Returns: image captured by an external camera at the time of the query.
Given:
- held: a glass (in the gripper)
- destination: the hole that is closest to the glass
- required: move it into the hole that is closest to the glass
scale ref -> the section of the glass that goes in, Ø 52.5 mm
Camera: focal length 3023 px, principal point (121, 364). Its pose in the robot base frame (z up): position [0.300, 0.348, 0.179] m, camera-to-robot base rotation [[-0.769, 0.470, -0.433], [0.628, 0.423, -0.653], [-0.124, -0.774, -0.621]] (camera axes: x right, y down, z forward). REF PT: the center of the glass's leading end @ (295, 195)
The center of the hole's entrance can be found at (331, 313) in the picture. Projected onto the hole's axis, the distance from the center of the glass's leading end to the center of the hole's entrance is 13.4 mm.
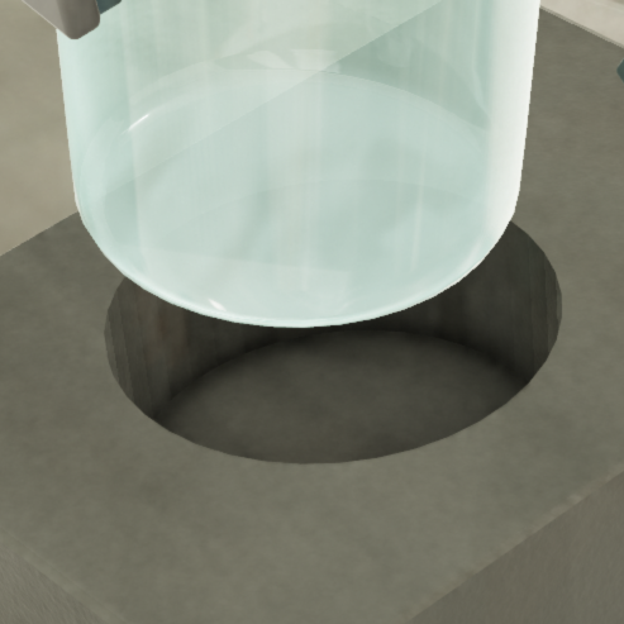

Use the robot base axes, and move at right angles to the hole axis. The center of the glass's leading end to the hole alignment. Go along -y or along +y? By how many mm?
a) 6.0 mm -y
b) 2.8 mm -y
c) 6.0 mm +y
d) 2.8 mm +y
c

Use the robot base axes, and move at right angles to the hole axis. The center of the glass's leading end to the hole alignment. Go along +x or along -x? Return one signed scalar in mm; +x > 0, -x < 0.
1.4

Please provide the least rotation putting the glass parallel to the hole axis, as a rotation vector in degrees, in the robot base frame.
[5, 3, 0]

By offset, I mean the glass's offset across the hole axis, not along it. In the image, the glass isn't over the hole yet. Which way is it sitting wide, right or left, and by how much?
Left, 2.7 mm

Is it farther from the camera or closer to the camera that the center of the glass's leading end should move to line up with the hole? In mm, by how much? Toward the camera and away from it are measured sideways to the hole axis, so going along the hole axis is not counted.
Closer, 5.5 mm

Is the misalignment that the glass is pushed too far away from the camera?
Yes

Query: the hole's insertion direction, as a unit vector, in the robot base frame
[0.00, 0.00, -1.00]

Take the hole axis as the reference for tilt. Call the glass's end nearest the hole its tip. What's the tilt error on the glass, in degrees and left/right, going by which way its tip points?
4.9° left

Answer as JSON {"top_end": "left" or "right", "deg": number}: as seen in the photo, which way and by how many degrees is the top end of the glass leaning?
{"top_end": "right", "deg": 4.9}

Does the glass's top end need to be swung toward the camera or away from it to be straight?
The top end needs to be swung away from the camera.
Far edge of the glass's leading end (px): (283, 70)
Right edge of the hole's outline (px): (560, 288)
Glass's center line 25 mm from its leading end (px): (295, 14)
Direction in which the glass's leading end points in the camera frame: [0.04, 0.76, 0.65]
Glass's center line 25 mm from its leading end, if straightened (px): (275, 11)
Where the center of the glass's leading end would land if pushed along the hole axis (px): (305, 287)
